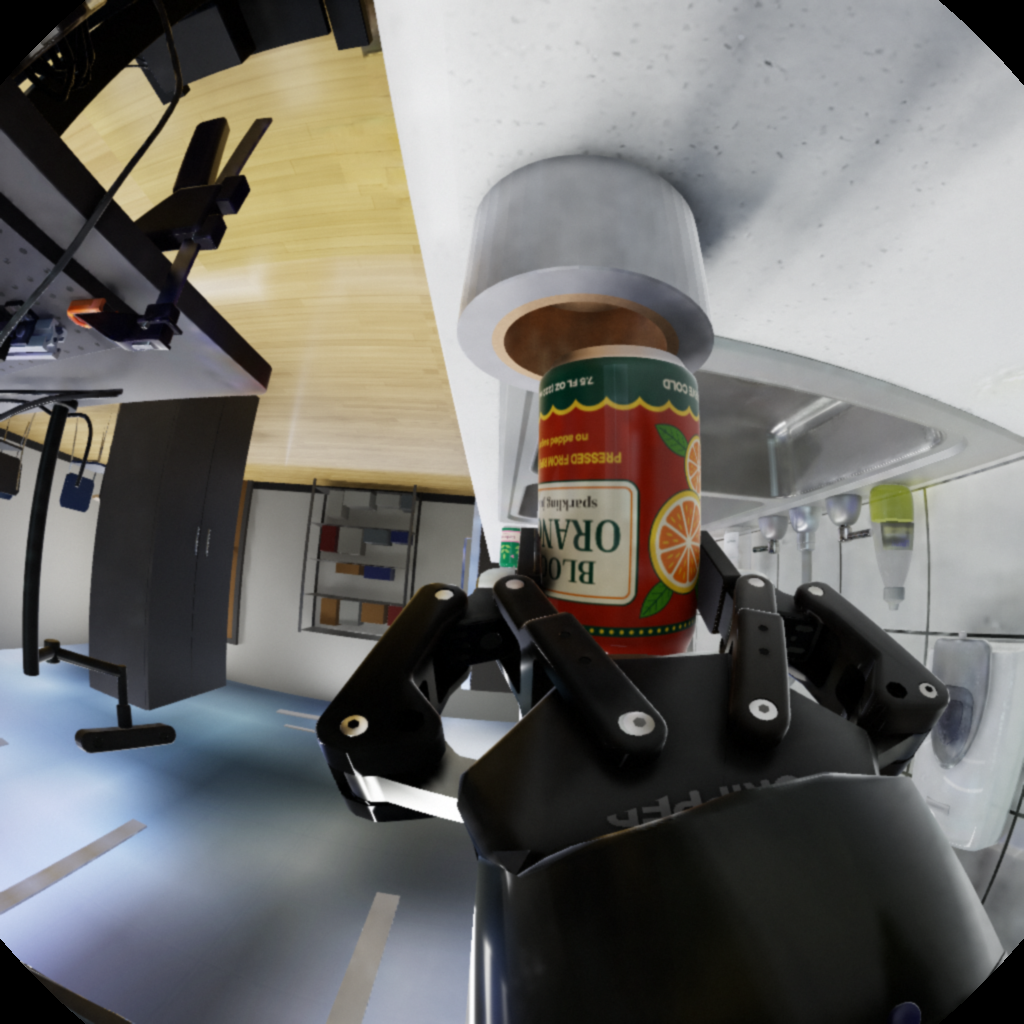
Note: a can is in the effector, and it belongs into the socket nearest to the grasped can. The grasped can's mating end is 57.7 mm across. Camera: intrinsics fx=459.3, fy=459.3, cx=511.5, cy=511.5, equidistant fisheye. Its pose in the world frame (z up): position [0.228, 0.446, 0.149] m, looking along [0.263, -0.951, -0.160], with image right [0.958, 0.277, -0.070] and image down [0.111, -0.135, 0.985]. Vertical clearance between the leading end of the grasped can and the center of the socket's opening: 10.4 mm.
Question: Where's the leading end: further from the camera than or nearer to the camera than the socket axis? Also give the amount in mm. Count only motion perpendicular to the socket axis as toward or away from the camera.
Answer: Nearer, 5.1 mm

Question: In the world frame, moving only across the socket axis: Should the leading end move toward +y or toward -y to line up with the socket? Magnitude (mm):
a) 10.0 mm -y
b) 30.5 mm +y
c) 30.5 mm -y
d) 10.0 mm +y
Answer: a

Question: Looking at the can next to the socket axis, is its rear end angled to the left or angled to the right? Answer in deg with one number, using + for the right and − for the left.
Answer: 1

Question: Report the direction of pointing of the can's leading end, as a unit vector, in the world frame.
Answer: [-0.10, 0.14, -0.99]

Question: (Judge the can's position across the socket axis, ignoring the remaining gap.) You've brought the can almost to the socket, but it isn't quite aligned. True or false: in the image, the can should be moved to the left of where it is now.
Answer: True

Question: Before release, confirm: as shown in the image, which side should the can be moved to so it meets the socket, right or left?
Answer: Left

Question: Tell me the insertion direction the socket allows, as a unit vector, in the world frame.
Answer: [0.00, 0.00, -1.00]

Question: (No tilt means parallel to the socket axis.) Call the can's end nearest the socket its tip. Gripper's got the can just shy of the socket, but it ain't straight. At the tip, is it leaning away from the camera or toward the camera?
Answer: Toward

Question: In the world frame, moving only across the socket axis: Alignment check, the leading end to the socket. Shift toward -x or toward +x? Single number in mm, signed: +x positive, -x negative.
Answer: -8.6

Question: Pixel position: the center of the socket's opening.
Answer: (585, 348)

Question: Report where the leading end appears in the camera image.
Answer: (617, 366)

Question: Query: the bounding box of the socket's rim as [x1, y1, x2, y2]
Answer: [503, 301, 666, 383]

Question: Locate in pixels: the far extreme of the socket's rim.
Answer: (587, 383)

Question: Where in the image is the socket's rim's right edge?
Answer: (666, 351)

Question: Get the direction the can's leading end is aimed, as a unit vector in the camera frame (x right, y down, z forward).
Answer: [0.02, -1.00, 0.00]

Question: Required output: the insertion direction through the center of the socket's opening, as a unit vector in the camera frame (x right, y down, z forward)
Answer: [0.07, -0.98, 0.16]

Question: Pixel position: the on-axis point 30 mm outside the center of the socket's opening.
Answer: (584, 420)

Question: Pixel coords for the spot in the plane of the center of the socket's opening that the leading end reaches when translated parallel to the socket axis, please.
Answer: (617, 342)
